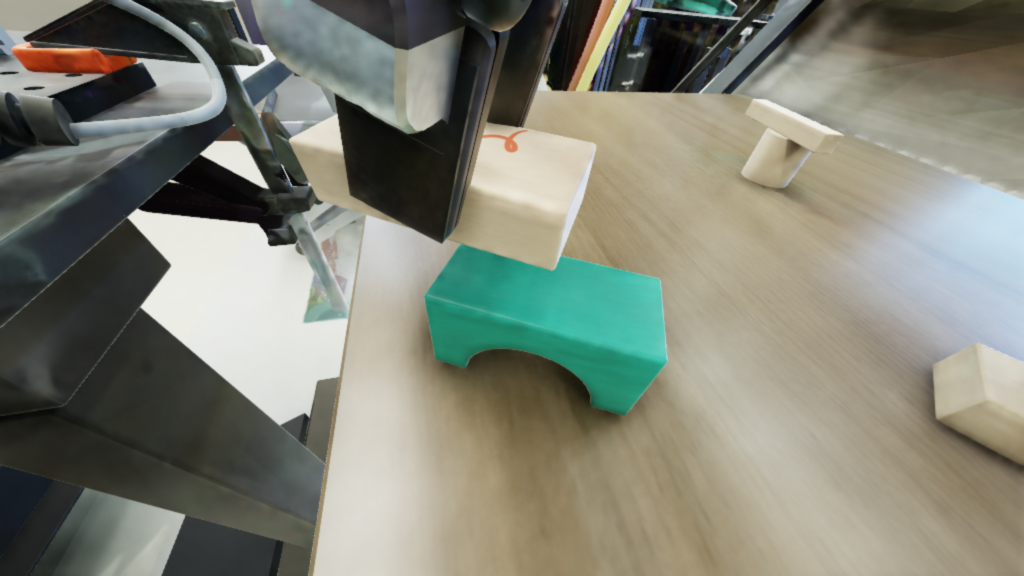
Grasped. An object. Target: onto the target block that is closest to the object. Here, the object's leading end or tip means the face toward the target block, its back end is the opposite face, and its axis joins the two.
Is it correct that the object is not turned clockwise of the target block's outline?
No
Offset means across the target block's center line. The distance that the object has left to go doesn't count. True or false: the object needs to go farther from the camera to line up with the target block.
False
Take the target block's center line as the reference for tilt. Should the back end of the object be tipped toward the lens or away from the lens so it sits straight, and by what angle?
Away from the lens, 5.3°
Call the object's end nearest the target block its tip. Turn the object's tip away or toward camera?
toward
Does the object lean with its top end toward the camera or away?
toward
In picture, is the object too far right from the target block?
No
